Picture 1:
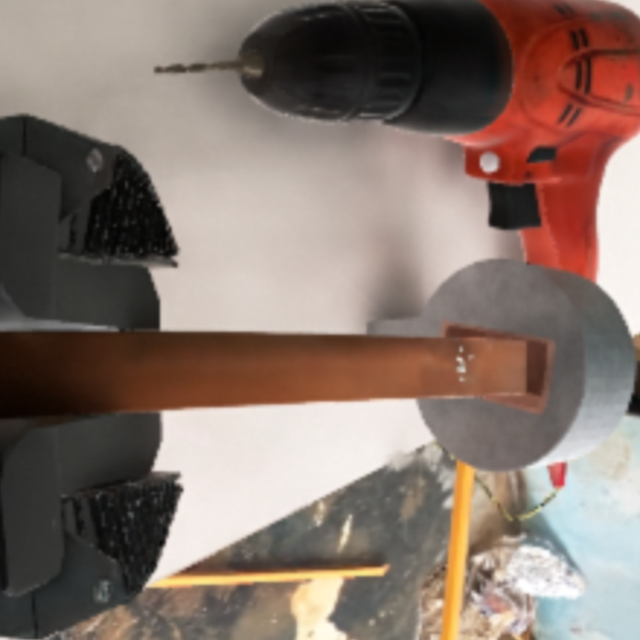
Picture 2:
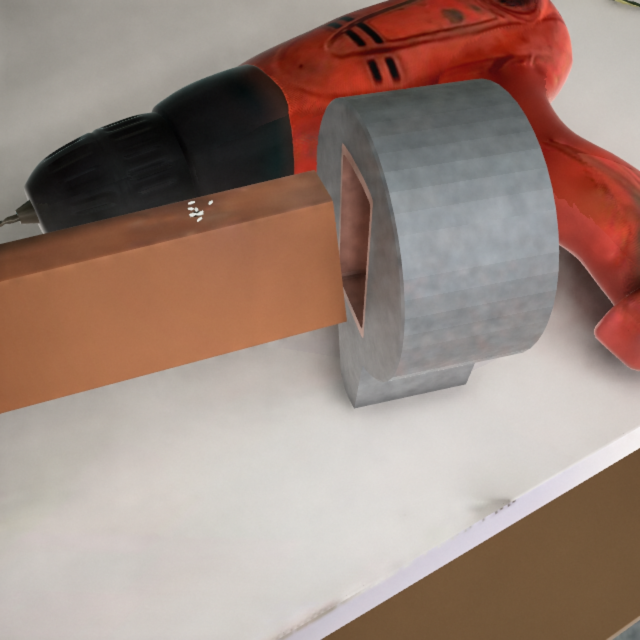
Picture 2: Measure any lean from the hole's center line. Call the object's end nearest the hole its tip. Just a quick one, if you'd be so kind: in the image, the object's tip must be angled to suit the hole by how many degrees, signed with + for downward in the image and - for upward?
+4°

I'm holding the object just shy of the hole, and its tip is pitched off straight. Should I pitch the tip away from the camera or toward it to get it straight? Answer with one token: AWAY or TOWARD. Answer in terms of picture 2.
AWAY

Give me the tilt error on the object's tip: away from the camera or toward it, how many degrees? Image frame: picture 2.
Toward the camera, 3°

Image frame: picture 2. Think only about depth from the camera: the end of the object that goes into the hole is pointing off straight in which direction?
Toward the camera
